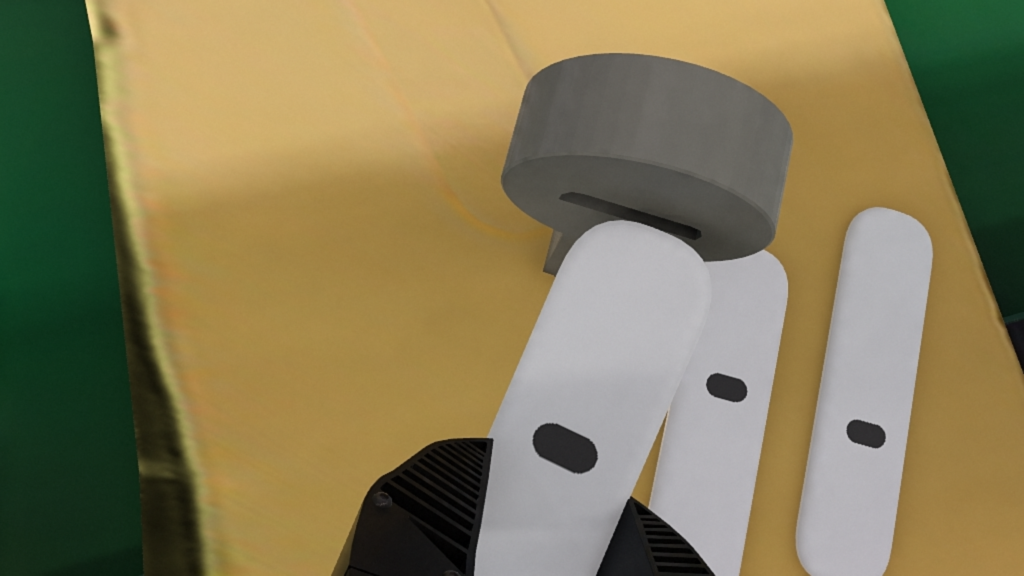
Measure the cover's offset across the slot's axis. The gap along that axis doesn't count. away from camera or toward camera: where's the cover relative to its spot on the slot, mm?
toward camera, 15 mm
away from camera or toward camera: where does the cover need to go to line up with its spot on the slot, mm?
away from camera, 15 mm
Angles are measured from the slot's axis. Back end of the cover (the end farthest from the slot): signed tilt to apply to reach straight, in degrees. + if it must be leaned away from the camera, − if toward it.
-12°
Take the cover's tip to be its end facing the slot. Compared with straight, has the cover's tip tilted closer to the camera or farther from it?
Closer to the camera.
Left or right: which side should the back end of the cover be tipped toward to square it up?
Right
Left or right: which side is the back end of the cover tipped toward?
Left
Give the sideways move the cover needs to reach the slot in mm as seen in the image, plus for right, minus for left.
-8 mm
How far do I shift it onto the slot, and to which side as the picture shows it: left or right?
8 mm to the left
